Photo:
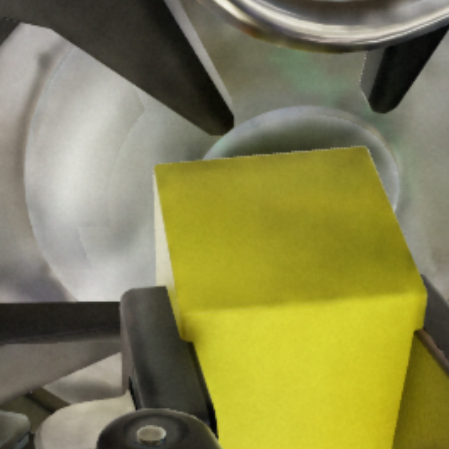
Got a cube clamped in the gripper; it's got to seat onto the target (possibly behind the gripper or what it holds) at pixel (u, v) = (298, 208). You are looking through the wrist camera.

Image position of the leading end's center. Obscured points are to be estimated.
(257, 234)

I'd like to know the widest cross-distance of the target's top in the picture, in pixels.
203

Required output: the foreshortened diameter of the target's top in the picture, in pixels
154

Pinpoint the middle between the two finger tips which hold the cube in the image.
(275, 337)

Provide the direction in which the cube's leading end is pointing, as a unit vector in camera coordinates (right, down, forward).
[-0.07, -0.59, 0.80]

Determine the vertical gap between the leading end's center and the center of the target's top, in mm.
5.4

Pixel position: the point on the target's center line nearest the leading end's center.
(306, 231)

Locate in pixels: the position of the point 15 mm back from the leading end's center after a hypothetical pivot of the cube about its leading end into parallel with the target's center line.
(277, 306)

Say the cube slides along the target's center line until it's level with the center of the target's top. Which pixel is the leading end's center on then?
(250, 210)

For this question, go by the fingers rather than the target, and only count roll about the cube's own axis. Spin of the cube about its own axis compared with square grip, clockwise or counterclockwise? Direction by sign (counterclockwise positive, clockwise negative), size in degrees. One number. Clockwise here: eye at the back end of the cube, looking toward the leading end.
3

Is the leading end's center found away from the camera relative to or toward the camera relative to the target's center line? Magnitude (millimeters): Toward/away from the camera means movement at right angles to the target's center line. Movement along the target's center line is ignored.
2.1 mm toward

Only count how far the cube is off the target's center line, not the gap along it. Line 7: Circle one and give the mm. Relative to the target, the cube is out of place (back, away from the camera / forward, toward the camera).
Forward, toward the camera, 2.1 mm

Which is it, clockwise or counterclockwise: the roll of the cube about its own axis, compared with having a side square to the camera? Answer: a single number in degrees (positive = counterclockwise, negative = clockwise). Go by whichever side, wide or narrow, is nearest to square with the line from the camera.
-13

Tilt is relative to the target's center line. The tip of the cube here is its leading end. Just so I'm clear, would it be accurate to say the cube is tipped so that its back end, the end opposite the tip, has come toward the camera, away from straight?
No

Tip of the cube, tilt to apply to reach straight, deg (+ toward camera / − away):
-2°
